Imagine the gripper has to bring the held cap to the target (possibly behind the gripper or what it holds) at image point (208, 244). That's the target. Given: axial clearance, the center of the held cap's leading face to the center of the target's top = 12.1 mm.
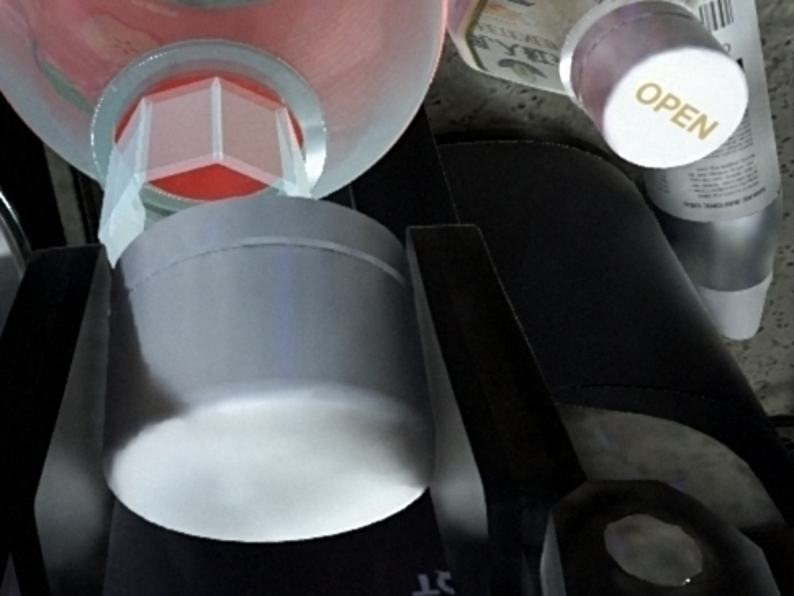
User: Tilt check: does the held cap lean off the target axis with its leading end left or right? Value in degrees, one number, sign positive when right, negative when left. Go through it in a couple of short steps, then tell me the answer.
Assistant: Leading end at [260, 285]
20 mm back along its center line: [275, 477]
If it were straight, that would be at [271, 443]
The difference has a component of 3.3 px right
At about 11.43 px/mm, that's 3.3 / 11.43 = 0.3 mm
Its rear end leans asin(0.3 / 20) = 1° that way, so its leading end points left
Final answer: -1
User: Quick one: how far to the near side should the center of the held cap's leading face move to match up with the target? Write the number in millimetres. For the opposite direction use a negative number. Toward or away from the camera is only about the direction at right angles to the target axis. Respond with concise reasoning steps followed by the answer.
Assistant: Leading end at [260, 285], target at [208, 244]
Gap along the axis ≈ 12.1 mm
Pushed straight on, it lands at [255, 214]
Its miss has a component of 28.5 px to the near side
Scale that way ≈ 6.89 px/mm
Offset = 28.5 / 6.89 = 4.1 mm
Final answer: -4.1
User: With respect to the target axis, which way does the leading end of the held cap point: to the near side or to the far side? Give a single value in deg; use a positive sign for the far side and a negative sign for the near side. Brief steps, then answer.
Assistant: If it were straight, the held cap would be seen about 41° from end-on
It's seen about 56° from end-on
Its rear end leans 56 - 41 = 15° to the far side, so its leading end points to the near side
Final answer: -15
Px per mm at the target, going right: 8.5
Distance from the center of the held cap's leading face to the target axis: 6.9 mm
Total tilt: 15°
